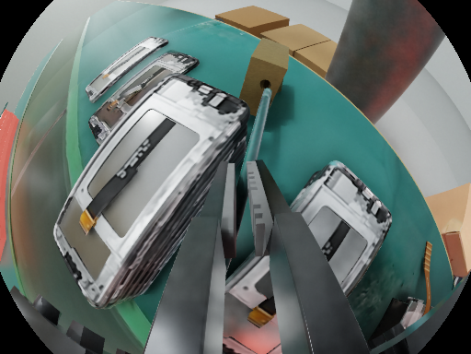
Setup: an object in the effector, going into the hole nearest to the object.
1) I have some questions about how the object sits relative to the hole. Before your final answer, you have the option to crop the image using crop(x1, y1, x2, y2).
crop(230, 30, 330, 130)
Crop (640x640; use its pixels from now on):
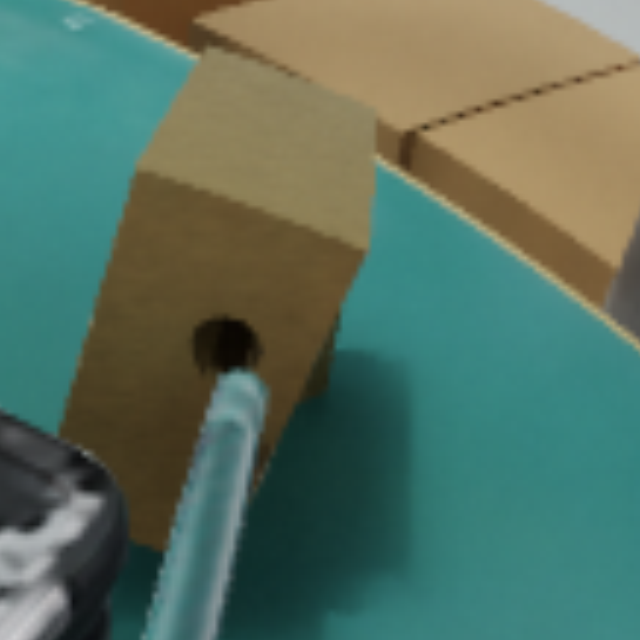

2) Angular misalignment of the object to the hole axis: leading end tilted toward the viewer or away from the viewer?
Toward

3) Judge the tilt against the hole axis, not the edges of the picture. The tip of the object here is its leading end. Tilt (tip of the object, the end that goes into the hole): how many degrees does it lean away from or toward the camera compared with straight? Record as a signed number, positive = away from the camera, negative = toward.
-6°

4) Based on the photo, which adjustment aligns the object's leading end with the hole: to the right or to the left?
Left

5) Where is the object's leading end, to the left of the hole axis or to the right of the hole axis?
Right

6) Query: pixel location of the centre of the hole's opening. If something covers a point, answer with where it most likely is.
[227, 352]

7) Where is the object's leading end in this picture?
[243, 390]

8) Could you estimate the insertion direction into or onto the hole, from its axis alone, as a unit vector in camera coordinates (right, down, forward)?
[0.25, -0.84, 0.47]

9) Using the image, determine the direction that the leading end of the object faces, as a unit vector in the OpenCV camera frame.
[0.26, -0.89, 0.37]

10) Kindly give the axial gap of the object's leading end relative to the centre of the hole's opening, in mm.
4.3

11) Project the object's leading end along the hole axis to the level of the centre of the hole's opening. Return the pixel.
[248, 370]
